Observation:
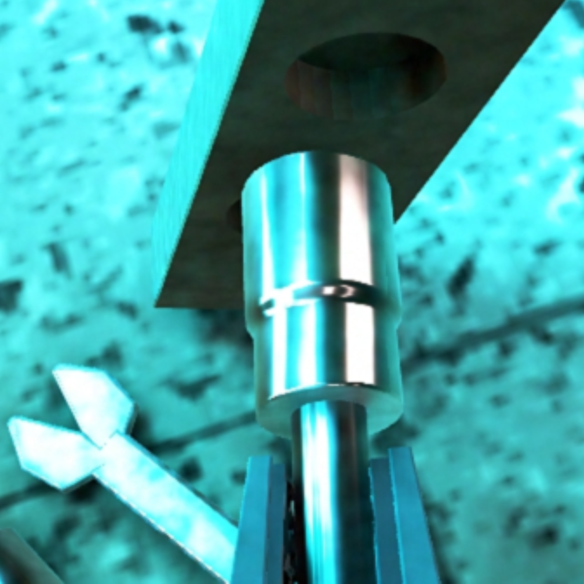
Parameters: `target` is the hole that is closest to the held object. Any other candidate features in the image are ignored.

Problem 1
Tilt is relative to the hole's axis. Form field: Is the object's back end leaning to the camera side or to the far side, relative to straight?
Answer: The back end leans 8° to the camera side.
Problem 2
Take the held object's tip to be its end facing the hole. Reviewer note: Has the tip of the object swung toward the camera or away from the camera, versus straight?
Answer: The tip has swung 8° away from the camera.
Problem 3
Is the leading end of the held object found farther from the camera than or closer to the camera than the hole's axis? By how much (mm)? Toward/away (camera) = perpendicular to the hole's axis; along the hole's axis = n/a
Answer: Farther, 11 mm
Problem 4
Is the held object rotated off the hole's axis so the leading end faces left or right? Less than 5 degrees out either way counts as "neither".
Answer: neither
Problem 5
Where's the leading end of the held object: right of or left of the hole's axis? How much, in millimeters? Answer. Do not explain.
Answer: Left, 11 mm
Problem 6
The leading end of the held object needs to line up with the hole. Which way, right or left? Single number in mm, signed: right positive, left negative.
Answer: 11
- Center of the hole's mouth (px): (365, 79)
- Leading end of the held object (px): (316, 192)
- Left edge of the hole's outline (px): (283, 87)
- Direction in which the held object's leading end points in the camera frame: [-0.07, -0.87, 0.49]
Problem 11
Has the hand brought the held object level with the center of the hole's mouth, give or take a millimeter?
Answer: No
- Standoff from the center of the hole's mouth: 15 mm
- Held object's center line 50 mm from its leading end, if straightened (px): (340, 474)
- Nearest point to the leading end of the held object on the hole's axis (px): (374, 158)
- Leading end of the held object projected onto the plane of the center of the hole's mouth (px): (309, 115)
